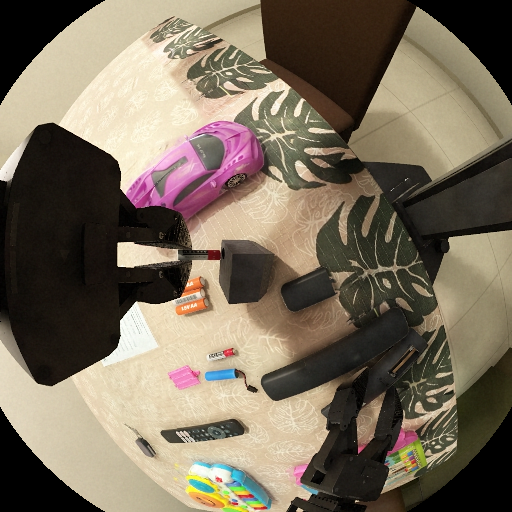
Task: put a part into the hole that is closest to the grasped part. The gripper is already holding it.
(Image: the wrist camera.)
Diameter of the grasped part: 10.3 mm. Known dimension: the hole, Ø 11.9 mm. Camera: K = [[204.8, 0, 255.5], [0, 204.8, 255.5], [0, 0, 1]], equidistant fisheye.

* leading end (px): (220, 255)
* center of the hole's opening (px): (223, 253)
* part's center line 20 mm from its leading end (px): (201, 255)
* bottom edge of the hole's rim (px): (223, 259)
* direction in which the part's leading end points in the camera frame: [0.92, 0.00, 0.40]
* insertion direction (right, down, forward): [0.92, 0.00, 0.38]
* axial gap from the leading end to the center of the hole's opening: 1.6 mm
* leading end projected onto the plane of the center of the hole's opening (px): (222, 255)

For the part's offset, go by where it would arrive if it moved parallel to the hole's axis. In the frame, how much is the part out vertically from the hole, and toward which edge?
1.6 mm, toward the bottom edge

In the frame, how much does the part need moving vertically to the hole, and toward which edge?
1.6 mm, toward the top edge

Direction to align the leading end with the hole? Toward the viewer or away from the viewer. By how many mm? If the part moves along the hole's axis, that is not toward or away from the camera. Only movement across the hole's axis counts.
Hard to tell from this view: probably between 13.0 mm toward and 6.0 mm away. A closer look or another angle would help.

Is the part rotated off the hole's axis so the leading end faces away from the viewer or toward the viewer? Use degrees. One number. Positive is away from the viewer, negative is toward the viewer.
1
